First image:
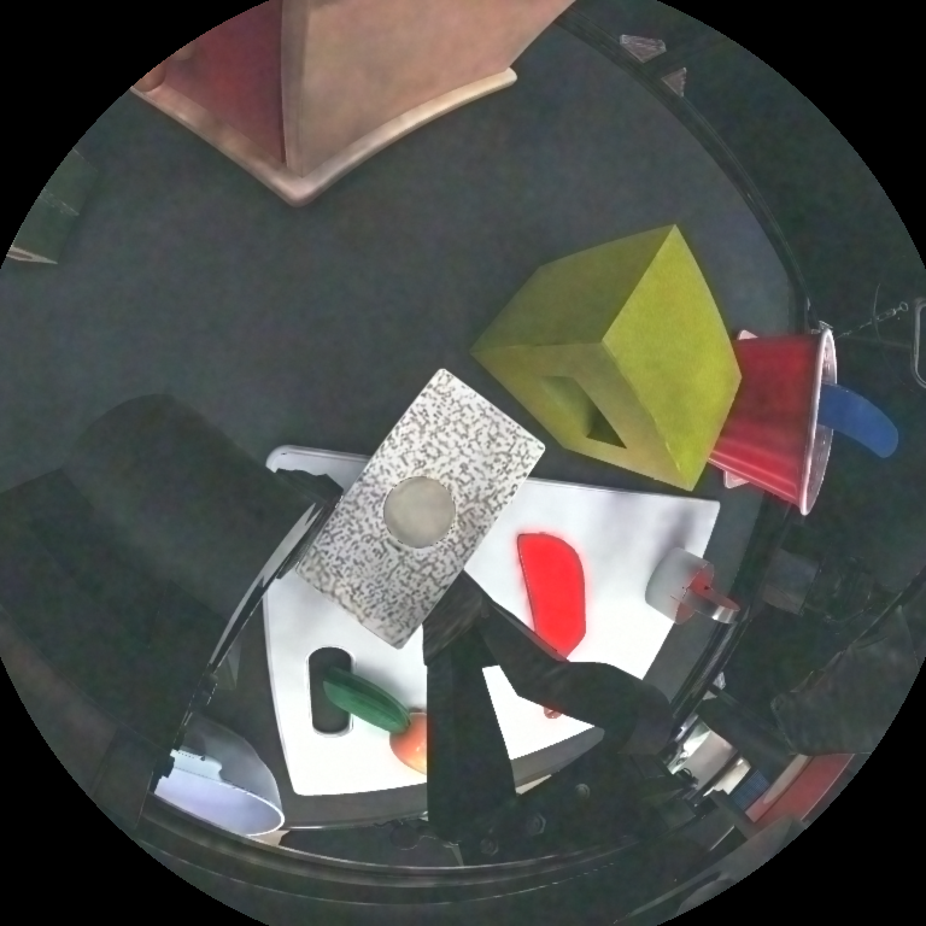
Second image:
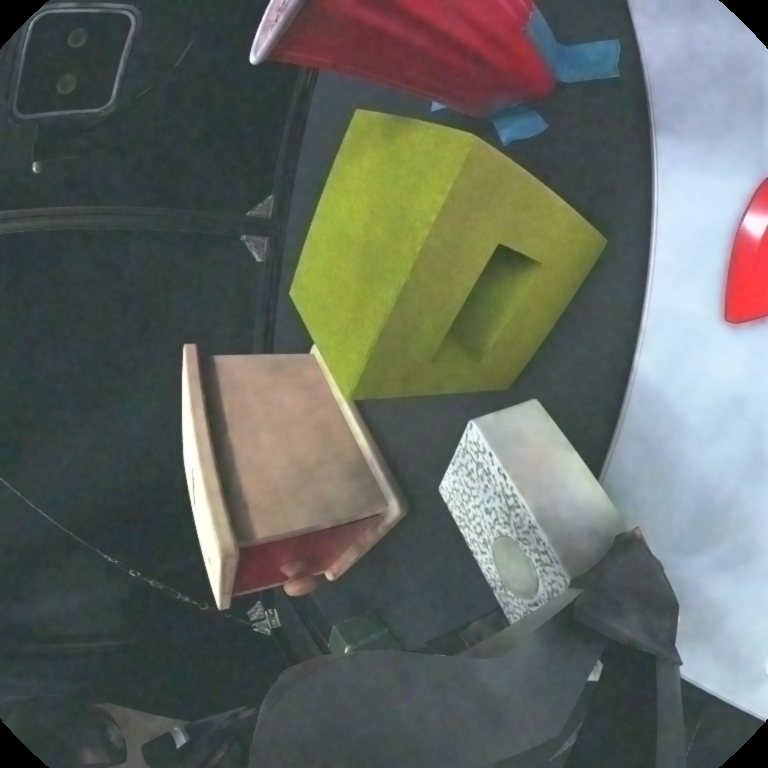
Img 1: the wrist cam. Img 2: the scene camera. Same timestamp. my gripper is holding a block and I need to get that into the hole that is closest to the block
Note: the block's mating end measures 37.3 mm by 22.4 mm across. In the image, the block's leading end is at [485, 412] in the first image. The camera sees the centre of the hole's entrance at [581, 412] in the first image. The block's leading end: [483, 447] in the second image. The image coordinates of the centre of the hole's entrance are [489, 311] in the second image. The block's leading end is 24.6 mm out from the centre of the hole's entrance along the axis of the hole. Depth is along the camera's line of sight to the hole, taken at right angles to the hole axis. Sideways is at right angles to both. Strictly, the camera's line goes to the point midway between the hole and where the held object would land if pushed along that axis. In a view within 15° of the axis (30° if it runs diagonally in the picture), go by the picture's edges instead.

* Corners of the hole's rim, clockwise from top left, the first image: [530, 375], [573, 377], [628, 449], [585, 437]
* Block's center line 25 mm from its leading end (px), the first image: [437, 481]
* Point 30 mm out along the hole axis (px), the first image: [534, 479]
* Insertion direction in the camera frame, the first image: [0.59, -0.80, 0.05]
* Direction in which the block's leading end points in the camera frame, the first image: [0.56, -0.82, 0.13]
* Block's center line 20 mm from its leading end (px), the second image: [519, 503]
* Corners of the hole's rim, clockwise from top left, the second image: [498, 242], [543, 264], [480, 363], [429, 362]
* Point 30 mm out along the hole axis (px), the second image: [561, 382]
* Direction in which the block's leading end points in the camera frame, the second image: [-0.38, -0.69, 0.62]
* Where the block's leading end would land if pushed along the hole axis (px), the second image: [439, 388]
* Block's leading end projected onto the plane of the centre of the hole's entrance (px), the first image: [530, 352]
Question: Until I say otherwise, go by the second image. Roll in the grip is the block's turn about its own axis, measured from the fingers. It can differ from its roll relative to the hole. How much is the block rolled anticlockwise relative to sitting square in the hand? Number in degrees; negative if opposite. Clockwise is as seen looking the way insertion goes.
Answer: 10
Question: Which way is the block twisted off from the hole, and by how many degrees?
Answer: Counterclockwise, 19°
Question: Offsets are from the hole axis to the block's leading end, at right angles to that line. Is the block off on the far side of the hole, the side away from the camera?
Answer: Yes
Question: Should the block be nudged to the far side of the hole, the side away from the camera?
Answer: No
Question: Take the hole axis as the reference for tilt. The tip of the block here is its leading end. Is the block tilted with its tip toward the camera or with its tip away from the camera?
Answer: It's tilted 4° with its tip away from the camera.
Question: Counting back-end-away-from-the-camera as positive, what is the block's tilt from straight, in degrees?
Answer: -4 degrees
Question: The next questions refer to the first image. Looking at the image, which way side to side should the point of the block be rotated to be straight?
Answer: Right
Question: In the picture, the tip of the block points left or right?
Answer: left
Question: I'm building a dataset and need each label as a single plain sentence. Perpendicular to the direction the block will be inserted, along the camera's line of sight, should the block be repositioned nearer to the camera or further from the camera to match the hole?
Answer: It should be repositioned further from the camera.
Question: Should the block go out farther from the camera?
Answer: Yes
